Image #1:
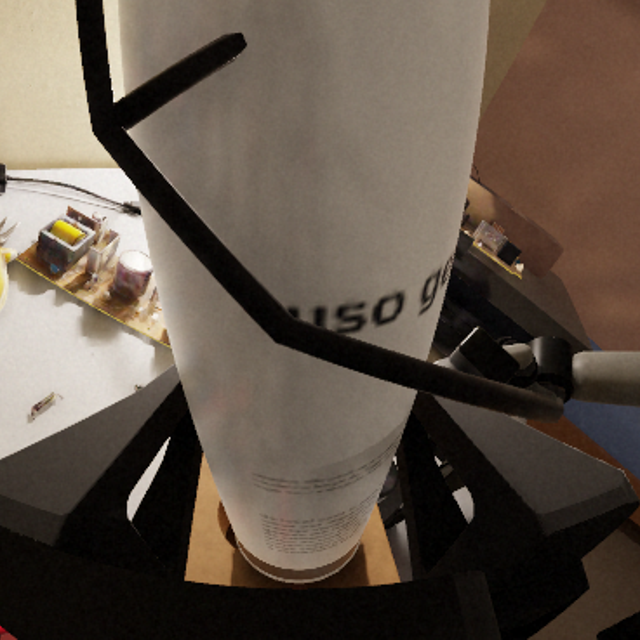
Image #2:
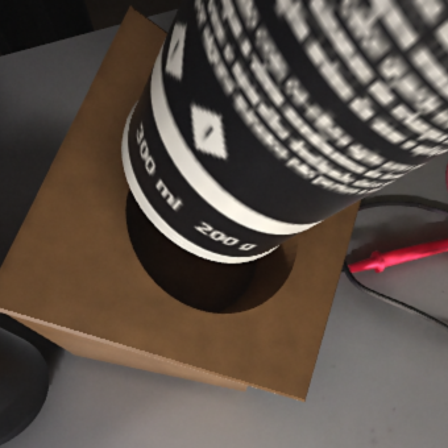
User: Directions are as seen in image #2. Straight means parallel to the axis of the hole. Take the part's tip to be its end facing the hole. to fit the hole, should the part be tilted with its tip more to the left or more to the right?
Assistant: right
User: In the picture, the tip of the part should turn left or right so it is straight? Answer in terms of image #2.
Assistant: right
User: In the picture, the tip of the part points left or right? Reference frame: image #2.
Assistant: left
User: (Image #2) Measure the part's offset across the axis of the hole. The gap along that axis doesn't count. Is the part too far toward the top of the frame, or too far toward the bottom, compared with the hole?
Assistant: Too far toward the top
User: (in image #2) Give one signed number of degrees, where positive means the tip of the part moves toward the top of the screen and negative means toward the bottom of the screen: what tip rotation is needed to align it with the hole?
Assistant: 7.6
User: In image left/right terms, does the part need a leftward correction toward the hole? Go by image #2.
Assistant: No
